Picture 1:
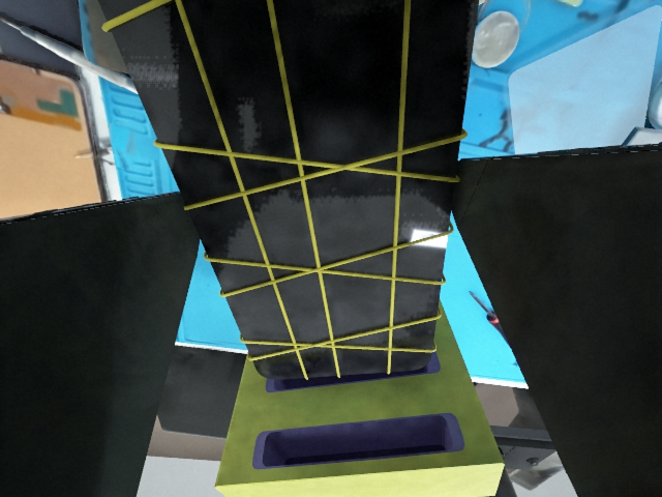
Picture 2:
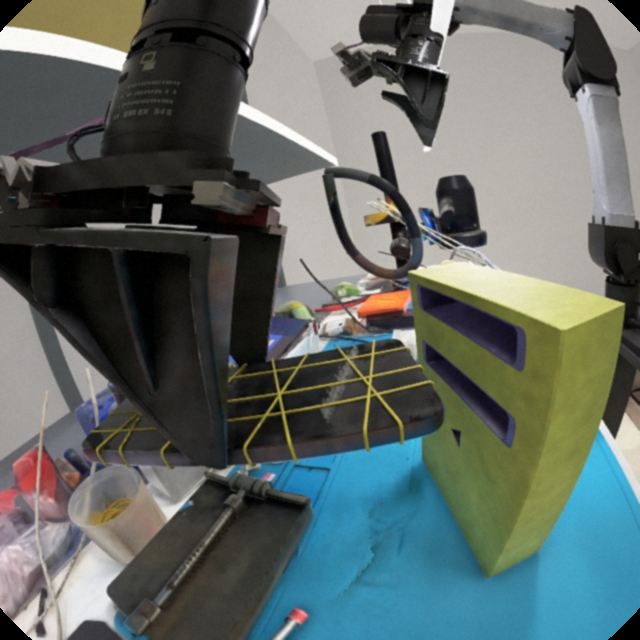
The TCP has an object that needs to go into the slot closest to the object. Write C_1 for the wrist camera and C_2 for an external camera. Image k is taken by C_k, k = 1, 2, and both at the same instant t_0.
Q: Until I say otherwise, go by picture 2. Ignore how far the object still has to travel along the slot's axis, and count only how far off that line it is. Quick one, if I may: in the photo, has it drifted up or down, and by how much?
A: Up, 10 mm
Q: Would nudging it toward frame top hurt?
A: Yes
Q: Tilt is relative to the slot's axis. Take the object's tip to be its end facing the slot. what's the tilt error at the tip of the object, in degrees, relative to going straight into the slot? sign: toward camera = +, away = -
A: +5°
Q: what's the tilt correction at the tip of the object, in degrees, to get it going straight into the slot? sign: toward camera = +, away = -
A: -5°
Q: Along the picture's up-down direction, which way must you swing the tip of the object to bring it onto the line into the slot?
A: Upward
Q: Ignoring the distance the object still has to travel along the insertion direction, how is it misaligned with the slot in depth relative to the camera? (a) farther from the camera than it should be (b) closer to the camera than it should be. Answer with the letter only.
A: b
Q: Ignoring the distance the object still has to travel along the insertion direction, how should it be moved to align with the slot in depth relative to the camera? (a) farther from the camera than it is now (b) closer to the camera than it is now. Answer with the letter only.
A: a
